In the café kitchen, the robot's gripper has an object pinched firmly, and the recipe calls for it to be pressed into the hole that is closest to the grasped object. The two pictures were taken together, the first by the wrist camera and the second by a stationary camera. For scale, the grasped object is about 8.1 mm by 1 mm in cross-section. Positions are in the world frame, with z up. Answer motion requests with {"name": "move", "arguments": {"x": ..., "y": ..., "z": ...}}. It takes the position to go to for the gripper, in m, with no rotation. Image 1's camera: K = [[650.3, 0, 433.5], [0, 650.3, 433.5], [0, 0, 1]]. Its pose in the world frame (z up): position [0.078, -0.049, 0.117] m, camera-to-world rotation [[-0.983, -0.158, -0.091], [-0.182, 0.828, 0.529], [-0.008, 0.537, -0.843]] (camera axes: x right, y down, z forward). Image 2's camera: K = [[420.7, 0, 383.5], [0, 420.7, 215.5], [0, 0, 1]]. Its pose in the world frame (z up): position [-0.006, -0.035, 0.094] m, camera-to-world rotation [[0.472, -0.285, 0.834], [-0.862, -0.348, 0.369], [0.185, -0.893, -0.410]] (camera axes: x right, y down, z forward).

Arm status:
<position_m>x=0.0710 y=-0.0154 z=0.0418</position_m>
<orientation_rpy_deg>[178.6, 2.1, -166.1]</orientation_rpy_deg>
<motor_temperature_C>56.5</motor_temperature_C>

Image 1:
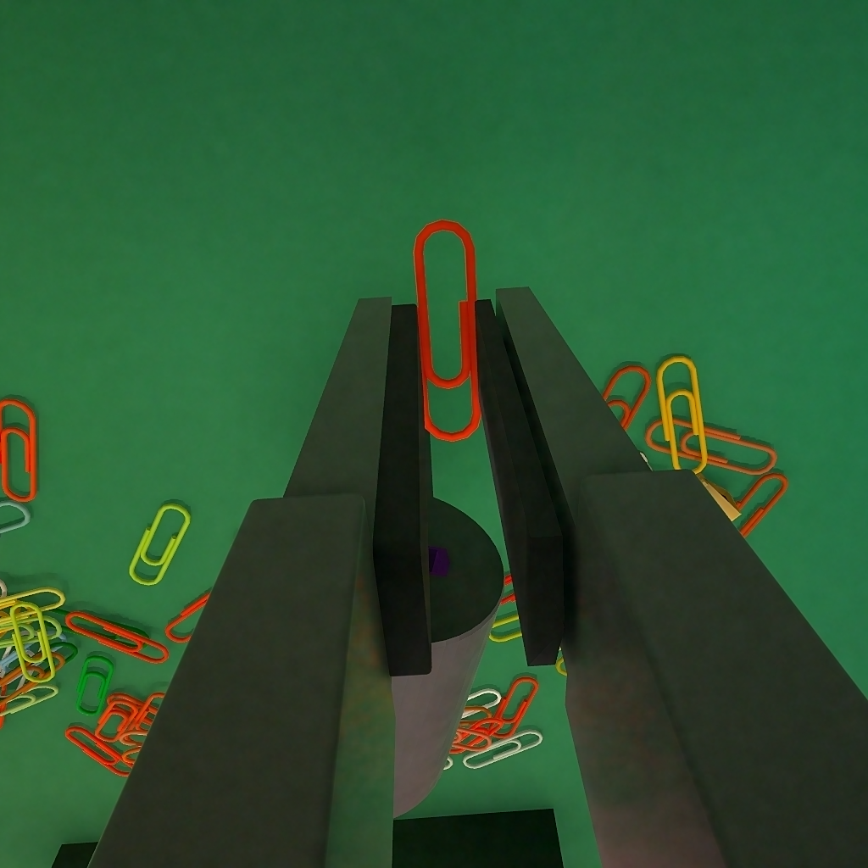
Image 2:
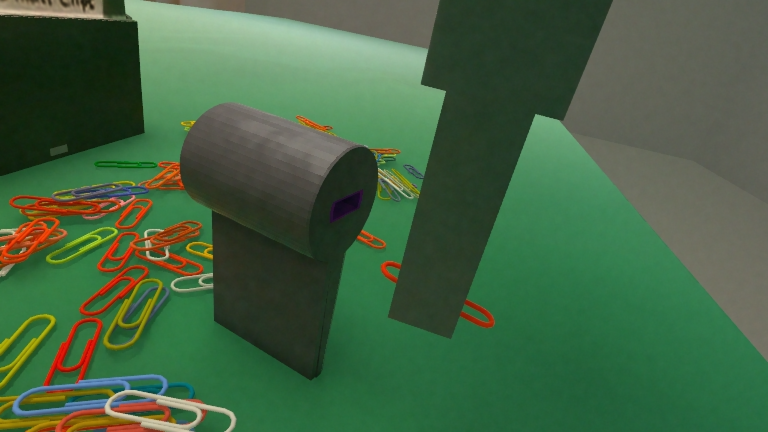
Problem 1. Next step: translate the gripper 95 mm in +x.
{"name": "move", "arguments": {"x": 0.1660, "y": -0.0154, "z": 0.0418}}

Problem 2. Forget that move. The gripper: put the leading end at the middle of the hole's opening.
{"name": "move", "arguments": {"x": 0.0757, "y": -0.0018, "z": 0.0499}}
